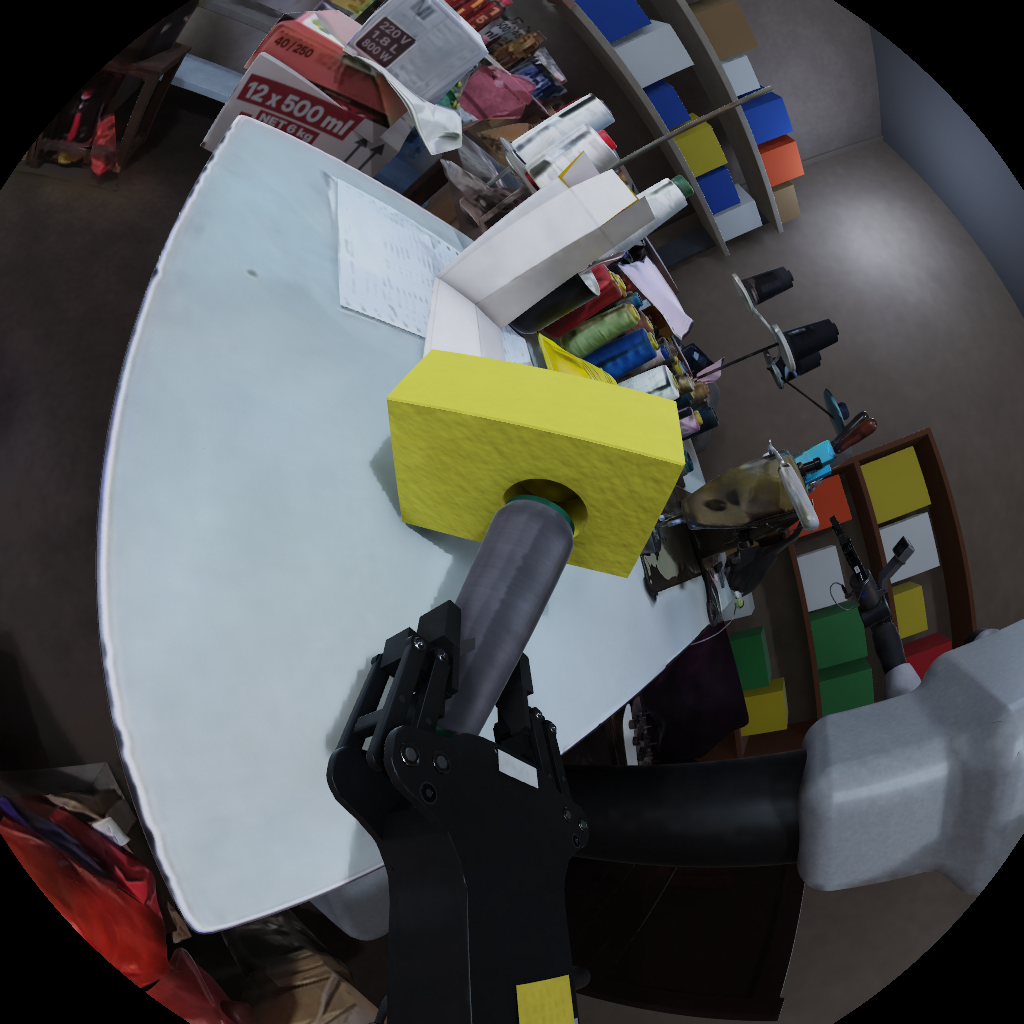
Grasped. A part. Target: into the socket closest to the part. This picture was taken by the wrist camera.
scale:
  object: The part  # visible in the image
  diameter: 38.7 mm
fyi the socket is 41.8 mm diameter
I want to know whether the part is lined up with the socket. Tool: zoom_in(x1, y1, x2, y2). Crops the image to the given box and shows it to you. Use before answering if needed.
zoom_in(350, 380, 760, 790)
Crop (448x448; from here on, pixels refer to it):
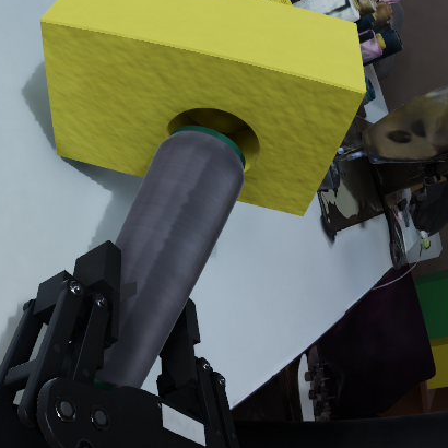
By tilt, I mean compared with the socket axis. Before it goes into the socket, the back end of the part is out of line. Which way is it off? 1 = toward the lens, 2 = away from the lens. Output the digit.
2
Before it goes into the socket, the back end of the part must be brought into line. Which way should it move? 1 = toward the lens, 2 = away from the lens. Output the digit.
1
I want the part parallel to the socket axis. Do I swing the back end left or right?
Right
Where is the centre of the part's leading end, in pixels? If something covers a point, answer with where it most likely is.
(206,153)
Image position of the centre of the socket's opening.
(211,144)
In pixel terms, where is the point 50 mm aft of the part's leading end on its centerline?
(159,255)
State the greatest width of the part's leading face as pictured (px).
81 px
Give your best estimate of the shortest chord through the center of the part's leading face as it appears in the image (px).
46 px
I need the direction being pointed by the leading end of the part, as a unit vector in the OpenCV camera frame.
[0.38, -0.73, 0.56]
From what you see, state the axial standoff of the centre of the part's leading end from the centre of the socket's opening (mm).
6.1 mm
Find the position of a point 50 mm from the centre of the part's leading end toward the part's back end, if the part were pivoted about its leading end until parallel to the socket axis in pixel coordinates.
(179,253)
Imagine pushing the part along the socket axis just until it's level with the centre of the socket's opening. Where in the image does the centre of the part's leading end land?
(209,143)
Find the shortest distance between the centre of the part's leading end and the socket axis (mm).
1.2 mm
